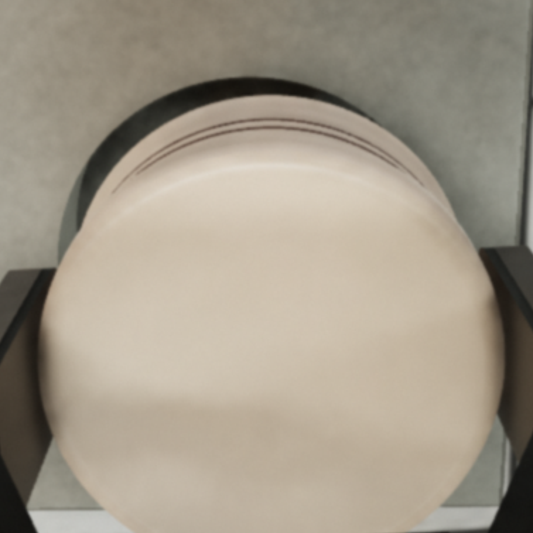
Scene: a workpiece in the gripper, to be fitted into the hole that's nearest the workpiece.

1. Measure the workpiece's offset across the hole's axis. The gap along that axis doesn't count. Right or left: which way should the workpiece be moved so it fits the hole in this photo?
left

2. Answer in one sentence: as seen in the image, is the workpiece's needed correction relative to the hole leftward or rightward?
Its needed correction is leftward.
